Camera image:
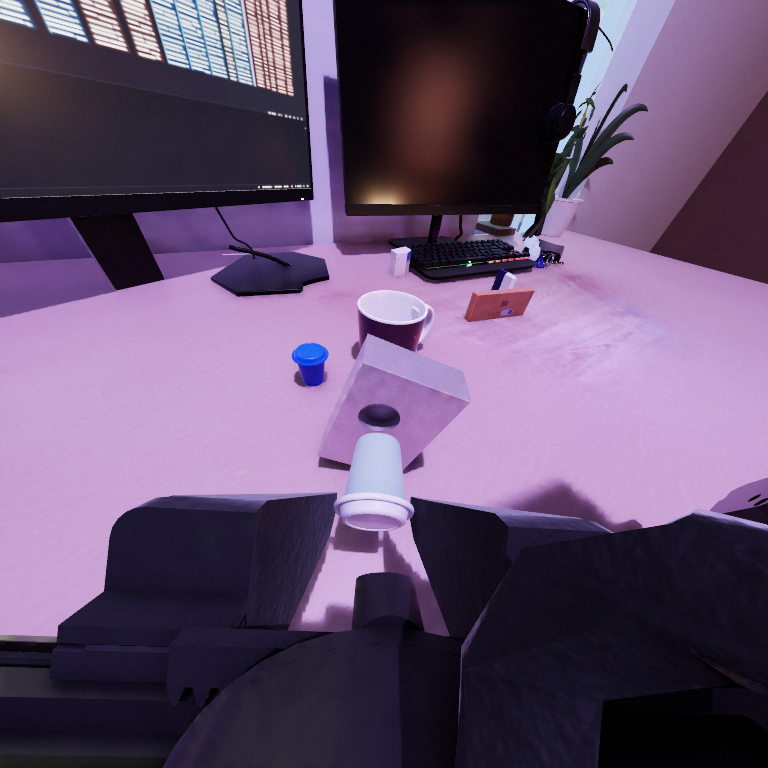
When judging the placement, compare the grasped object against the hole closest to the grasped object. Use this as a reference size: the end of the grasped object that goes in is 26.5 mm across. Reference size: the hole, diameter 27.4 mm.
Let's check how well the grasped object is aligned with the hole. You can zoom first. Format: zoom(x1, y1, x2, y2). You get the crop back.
zoom(290, 350, 490, 550)
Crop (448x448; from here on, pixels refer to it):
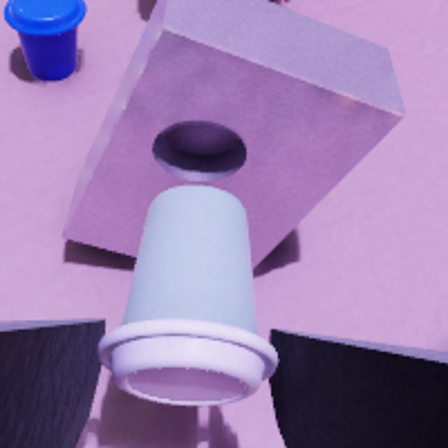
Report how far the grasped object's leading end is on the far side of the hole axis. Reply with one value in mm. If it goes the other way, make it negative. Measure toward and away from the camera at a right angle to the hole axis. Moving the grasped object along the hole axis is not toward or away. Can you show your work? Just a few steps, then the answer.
Leading end at (198, 208), hole at (199, 152)
Gap along the axis ≈ 22.2 mm
Pushed straight in, it lands at (203, 142)
Its miss has a component of 10.1 px to the near side
Scale that way ≈ 2.26 px/mm
Offset = 10.1 / 2.26 = 4.5 mm
So: -4.5
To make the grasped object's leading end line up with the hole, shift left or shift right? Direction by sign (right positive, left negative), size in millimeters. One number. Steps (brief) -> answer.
Leading end at (198, 208), hole at (199, 152)
Gap along the axis ≈ 22.2 mm
Pushed straight in, it lands at (203, 142)
Its miss has a component of 3.0 px right
Scale that way ≈ 3.47 px/mm
Offset = 3.0 / 3.47 = 0.9 mm
So: -0.9
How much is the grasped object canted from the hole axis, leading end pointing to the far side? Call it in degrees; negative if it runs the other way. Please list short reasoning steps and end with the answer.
If it were straight, the grasped object would be seen about 56° from end-on
It's seen about 60° from end-on
Its tail end leans 60 - 56 = 4° to the far side, so its leading end points to the near side
So: -4
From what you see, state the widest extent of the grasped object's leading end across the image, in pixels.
95
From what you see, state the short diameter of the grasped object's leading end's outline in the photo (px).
50
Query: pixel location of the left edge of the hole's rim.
(152, 148)
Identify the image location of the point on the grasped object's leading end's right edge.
(245, 212)
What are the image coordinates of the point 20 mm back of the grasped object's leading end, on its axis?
(192, 284)
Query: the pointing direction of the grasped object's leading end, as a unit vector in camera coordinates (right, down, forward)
[0.05, -0.72, 0.69]
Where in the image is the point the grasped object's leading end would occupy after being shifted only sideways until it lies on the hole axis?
(193, 218)
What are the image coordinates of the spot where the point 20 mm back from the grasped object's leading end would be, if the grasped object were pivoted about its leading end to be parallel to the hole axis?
(192, 282)
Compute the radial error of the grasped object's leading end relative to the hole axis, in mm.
4.5
